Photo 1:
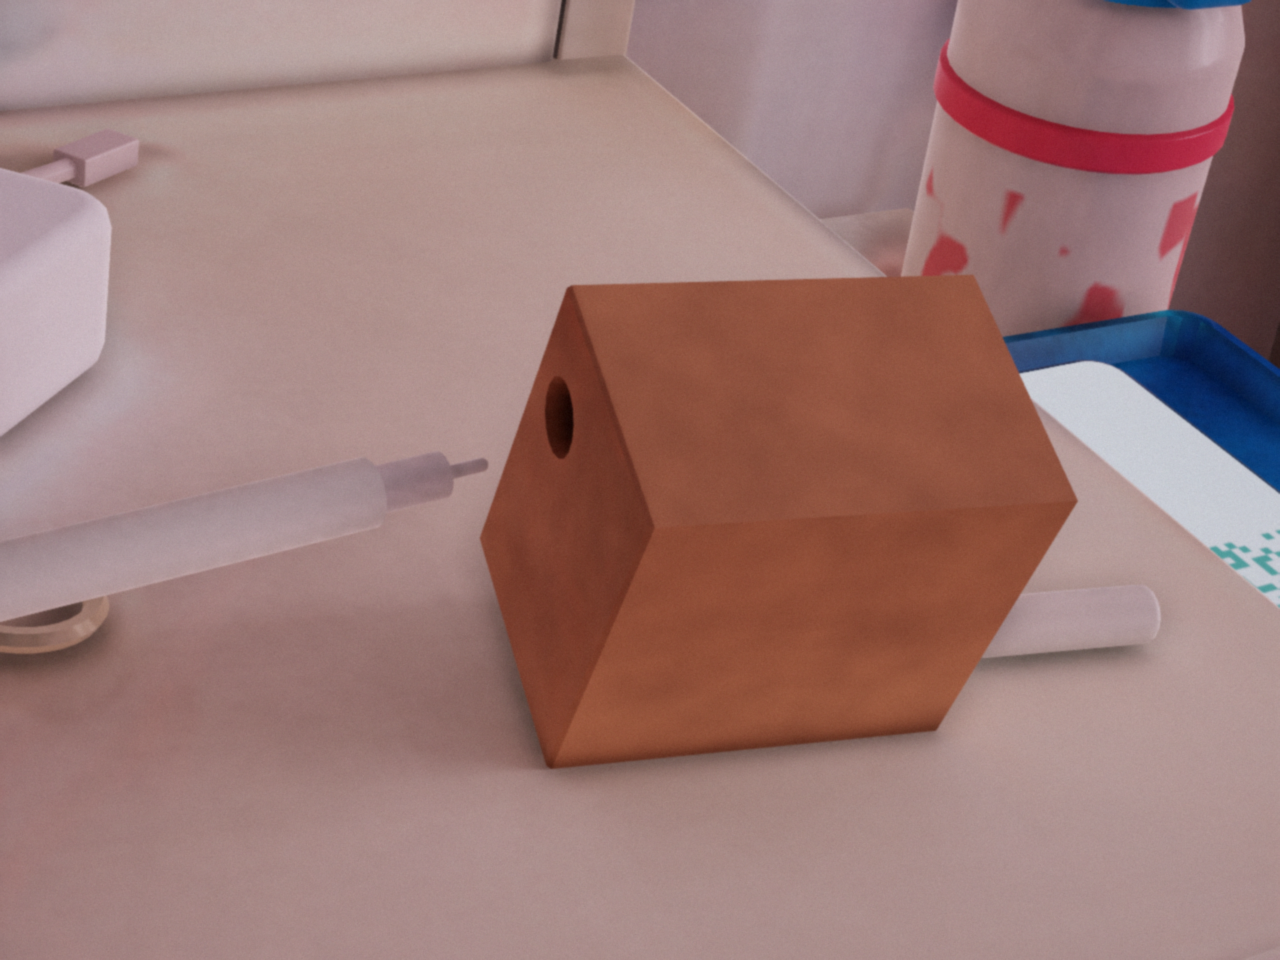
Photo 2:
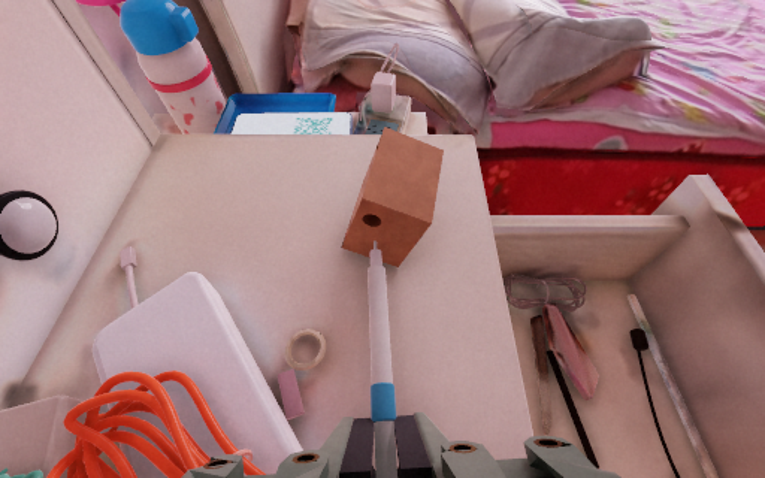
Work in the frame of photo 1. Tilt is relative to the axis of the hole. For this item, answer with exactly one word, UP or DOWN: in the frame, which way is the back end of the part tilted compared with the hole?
DOWN
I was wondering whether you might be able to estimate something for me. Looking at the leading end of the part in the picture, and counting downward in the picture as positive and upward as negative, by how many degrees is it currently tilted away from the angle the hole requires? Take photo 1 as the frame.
-9°
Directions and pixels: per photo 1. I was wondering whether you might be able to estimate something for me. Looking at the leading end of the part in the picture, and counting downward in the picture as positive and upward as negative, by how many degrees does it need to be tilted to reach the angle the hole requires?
+9°
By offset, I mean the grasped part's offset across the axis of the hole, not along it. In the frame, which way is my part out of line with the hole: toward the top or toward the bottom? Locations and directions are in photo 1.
bottom
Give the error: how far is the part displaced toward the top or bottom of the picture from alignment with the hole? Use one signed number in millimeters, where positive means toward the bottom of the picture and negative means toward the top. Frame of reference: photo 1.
+4.9 mm
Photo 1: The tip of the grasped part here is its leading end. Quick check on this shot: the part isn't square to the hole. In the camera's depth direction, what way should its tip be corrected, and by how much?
Toward the camera, 12°
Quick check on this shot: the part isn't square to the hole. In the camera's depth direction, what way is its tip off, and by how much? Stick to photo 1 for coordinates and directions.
Away from the camera, 12°
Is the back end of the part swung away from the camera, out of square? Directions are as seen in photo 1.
No
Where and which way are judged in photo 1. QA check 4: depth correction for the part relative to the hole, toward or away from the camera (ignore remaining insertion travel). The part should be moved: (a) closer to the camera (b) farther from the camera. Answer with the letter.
b
